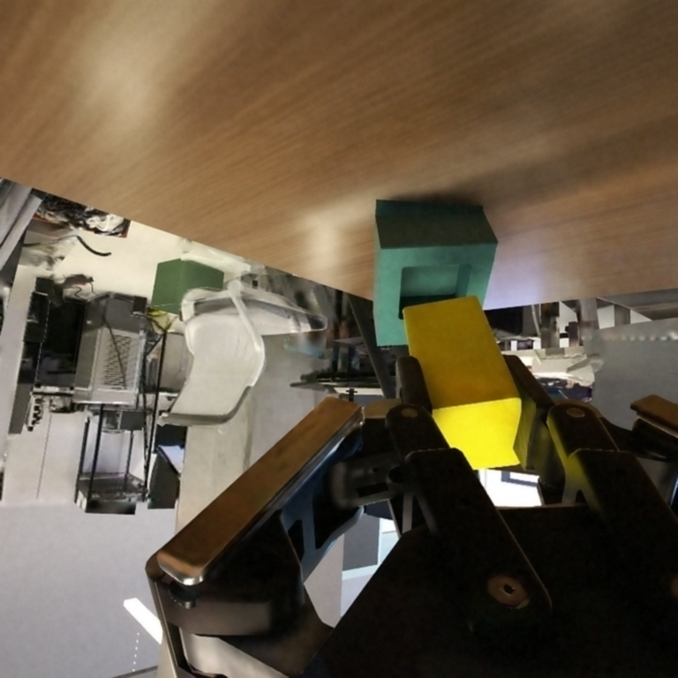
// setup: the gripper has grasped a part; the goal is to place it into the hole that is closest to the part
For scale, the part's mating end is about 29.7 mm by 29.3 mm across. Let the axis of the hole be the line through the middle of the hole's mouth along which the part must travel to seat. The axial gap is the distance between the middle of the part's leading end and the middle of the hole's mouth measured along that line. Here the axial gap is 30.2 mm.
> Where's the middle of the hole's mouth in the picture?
[433, 293]

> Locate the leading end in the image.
[442, 331]

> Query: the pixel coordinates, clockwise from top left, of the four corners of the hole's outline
[401, 266], [472, 263], [461, 316], [398, 319]

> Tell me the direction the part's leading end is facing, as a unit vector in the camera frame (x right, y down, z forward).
[0.02, -0.57, 0.82]

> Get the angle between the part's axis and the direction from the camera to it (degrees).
36

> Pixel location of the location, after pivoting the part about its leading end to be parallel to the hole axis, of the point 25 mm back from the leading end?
[455, 377]

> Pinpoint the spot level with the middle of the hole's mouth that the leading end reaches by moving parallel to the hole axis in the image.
[430, 285]

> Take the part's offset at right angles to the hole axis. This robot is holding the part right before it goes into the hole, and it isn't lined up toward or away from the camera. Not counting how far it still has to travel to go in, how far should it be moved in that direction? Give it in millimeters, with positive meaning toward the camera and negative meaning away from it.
-5 mm

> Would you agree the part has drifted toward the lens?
Yes

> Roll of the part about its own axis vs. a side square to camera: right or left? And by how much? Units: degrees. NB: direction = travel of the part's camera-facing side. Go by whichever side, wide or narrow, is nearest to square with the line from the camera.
8° right

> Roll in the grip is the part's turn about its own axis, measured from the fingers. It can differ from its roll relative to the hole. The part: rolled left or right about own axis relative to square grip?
Left

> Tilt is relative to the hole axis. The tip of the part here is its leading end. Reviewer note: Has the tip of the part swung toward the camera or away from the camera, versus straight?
The tip has swung 10° away from the camera.

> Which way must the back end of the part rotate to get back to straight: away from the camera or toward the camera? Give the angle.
Away from the camera, 10°

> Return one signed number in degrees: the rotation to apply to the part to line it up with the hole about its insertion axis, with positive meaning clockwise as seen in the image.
10

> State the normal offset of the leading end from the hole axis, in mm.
5
